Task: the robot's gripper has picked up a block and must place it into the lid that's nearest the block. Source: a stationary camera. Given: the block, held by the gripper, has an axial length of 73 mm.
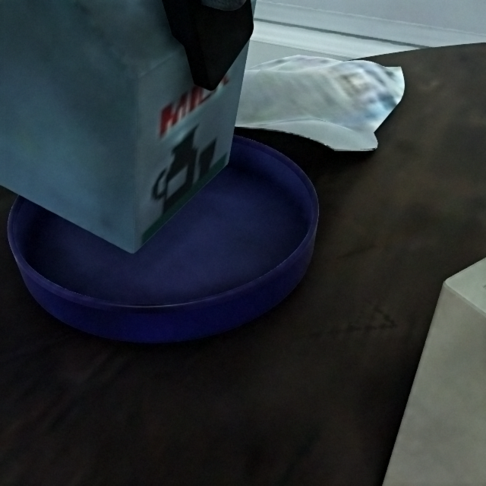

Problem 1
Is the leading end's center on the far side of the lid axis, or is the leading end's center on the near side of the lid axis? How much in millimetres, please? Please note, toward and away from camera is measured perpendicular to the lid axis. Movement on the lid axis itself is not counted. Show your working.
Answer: Leading end at (119, 173), lid at (166, 199)
Gap along the axis ≈ 7.0 mm
Pushed straight in, it lands at (122, 192)
Its miss has a component of 11.3 px to the far side
Scale that way ≈ 1.77 px/mm
Offset = 11.3 / 1.77 = 6.4 mm
Final answer: Far side, 6.4 mm

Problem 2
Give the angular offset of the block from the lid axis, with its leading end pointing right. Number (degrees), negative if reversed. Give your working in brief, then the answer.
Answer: Leading end at (119, 173)
50 mm back along its center line: (112, 14)
If it were straight, that would be at (92, 3)
The difference has a component of 19.8 px right
At about 4.13 px/mm, that's 19.8 / 4.13 = 4.8 mm
Its upper end leans asin(4.8 / 50) = 6° that way, so its leading end points left
Final answer: -6

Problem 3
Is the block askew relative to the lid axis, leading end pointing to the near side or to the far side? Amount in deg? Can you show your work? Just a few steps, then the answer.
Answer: If it were straight, the block would be seen about 59° from end-on
It's seen about 51° from end-on
Its upper end leans 59 - 51 = 8° to the near side, so its leading end points to the far side
Final answer: Far side, 8°
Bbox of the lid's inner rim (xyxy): [12, 130, 313, 302]
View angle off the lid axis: 56°
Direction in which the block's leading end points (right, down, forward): [-0.12, 0.69, 0.71]
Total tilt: 10°
